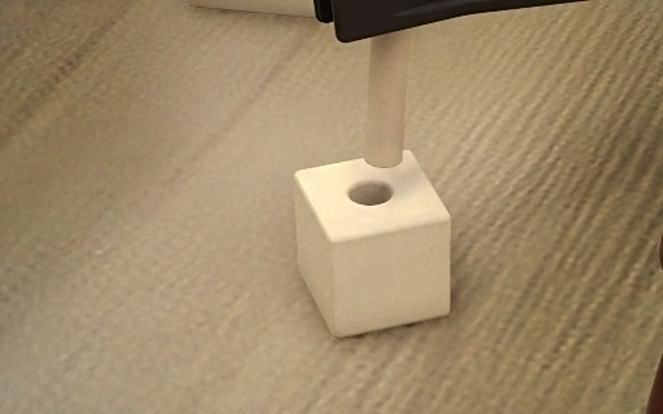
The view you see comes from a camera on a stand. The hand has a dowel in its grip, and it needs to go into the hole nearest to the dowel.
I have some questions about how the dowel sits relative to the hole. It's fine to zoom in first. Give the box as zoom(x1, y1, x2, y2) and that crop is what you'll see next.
zoom(260, 20, 510, 270)
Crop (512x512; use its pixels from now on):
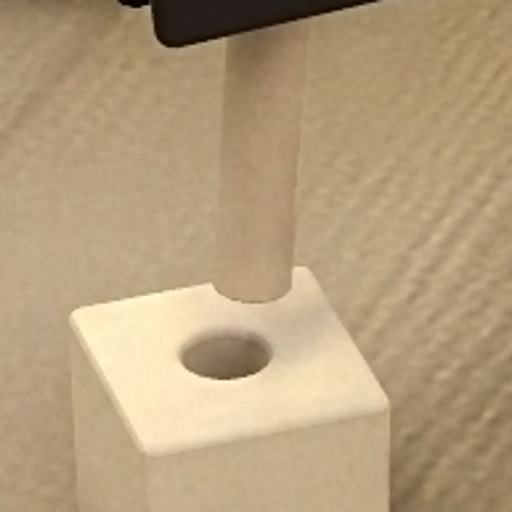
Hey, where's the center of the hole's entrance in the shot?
(225, 350)
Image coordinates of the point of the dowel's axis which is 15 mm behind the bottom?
(259, 164)
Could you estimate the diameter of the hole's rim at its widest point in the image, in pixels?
92
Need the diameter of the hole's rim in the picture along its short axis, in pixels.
50
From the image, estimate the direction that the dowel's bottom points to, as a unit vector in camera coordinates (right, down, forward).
[-0.05, 0.85, 0.52]
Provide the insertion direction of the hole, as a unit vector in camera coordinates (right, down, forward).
[0.03, 0.83, 0.56]
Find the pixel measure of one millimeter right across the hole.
9.0
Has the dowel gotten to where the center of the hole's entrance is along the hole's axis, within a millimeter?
no
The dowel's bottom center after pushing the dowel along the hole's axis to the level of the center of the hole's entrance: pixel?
(252, 358)
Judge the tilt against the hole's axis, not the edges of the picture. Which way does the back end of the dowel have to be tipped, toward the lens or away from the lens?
Toward the lens
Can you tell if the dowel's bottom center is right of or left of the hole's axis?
right
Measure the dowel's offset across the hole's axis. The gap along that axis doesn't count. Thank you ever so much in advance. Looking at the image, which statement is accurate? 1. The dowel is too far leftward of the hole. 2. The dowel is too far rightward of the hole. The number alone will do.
2
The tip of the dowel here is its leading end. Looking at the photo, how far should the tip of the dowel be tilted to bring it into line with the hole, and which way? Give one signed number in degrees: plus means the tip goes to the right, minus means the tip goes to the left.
4°
